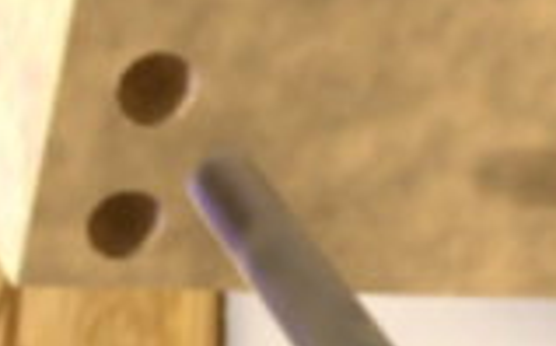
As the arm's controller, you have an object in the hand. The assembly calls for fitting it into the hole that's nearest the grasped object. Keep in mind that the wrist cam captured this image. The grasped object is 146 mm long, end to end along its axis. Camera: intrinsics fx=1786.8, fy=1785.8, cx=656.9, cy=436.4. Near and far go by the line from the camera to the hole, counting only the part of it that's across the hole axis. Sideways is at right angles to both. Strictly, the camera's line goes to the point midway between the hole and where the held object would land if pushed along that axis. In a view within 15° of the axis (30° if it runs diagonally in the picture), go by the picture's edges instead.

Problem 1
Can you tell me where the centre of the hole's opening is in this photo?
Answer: (157, 90)
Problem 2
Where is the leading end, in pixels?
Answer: (222, 180)
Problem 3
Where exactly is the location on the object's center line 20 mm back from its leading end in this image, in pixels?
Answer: (295, 281)
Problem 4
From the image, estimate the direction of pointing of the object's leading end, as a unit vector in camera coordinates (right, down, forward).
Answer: [-0.51, -0.60, 0.62]
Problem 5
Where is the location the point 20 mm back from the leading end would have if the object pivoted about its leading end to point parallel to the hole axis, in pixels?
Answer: (295, 278)
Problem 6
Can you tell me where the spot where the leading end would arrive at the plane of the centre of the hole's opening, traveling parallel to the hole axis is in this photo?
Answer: (183, 128)
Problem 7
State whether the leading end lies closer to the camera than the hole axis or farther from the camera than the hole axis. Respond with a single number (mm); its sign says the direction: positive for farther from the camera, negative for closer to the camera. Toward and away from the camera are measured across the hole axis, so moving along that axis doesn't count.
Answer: +6
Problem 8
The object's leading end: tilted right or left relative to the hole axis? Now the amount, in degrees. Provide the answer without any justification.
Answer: 1° right
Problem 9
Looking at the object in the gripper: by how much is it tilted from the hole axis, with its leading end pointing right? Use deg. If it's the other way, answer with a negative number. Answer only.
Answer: +1
